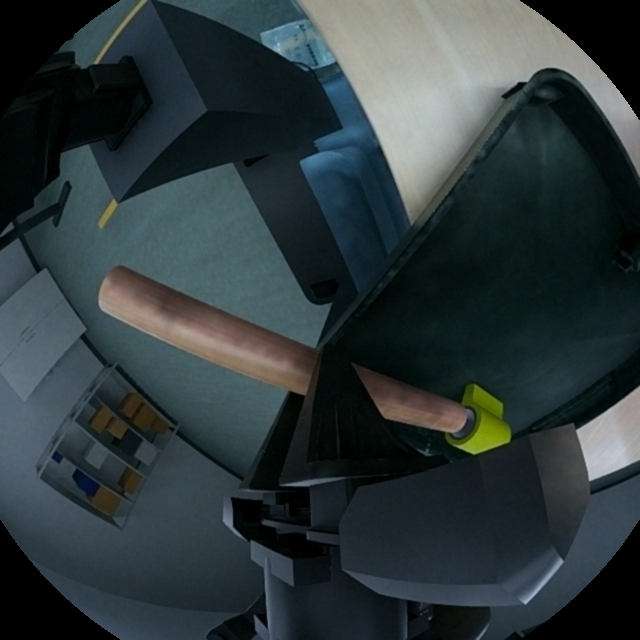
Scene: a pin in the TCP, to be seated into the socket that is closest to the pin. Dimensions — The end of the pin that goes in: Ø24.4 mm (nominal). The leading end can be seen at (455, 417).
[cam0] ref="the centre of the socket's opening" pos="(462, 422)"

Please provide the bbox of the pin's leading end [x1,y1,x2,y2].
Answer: [444, 403, 467, 432]
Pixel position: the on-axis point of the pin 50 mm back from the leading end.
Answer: (413, 406)
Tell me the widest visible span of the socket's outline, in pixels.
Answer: 30 px
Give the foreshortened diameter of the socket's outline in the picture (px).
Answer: 20 px
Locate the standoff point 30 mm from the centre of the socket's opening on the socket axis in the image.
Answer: (440, 411)
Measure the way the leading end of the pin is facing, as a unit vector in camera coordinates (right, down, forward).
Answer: [0.87, 0.38, 0.31]
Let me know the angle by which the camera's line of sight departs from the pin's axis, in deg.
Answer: 37 degrees
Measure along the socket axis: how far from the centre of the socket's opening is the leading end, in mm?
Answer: 19 mm
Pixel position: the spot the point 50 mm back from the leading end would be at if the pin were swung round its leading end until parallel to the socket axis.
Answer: (411, 393)
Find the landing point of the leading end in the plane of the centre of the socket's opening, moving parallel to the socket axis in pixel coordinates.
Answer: (468, 424)
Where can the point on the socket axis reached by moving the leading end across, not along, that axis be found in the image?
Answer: (448, 415)
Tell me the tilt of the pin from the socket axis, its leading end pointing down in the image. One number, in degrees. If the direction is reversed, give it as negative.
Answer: -7
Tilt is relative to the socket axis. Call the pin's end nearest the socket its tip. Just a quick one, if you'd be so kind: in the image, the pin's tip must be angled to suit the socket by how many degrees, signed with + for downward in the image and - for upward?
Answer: +7°
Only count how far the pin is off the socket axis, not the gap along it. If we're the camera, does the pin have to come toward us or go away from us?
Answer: away from us
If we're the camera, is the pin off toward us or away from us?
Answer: toward us
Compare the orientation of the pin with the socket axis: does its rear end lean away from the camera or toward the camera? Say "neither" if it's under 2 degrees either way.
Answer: Toward
